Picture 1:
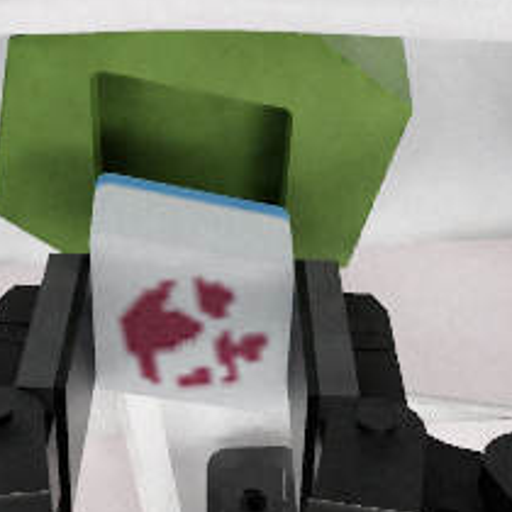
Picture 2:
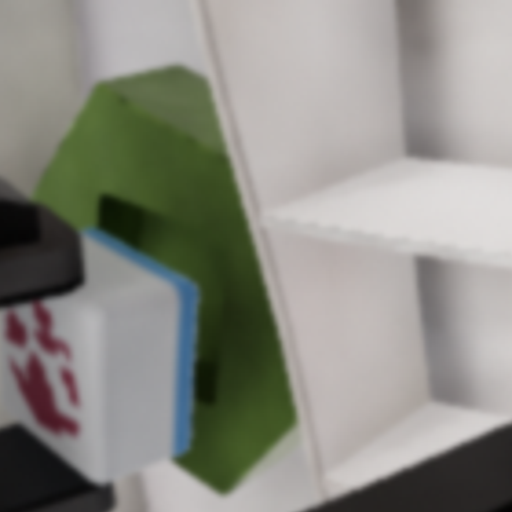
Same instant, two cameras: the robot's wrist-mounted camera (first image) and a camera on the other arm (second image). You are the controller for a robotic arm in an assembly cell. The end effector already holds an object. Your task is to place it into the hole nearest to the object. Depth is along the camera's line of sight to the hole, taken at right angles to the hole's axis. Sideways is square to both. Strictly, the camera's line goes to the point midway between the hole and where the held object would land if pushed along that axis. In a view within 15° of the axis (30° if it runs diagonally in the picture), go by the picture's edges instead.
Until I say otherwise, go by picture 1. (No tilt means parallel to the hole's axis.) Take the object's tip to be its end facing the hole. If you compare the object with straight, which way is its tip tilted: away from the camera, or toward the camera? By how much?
Away from the camera, 9 degrees
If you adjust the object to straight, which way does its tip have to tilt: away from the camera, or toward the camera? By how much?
Toward the camera, 9 degrees
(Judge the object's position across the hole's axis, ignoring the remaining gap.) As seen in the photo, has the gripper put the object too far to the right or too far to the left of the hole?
It has put it too far to the right.
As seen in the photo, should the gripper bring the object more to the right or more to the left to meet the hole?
It should bring it more to the left.
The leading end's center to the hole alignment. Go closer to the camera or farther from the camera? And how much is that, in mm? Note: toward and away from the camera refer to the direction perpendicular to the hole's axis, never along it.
10.0 mm closer
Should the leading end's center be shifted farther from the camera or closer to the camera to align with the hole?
Closer
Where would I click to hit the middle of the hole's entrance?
[191, 164]
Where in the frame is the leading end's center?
[192, 259]
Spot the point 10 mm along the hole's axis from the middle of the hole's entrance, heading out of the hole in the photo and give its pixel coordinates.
[189, 207]
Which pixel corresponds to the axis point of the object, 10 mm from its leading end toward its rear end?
[192, 298]
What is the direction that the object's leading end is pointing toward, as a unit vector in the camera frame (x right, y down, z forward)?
[0.00, -0.62, 0.79]
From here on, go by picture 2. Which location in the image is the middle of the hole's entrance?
[152, 298]
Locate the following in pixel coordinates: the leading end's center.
[141, 335]
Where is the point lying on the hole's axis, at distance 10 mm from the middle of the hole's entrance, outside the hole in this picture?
[110, 316]
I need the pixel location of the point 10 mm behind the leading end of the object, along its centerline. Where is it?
[89, 351]
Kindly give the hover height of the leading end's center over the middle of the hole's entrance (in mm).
12.0
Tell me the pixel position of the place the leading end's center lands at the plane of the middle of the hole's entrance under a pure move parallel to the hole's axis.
[193, 312]
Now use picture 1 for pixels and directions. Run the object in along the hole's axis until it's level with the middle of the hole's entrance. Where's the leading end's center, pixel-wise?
[194, 208]
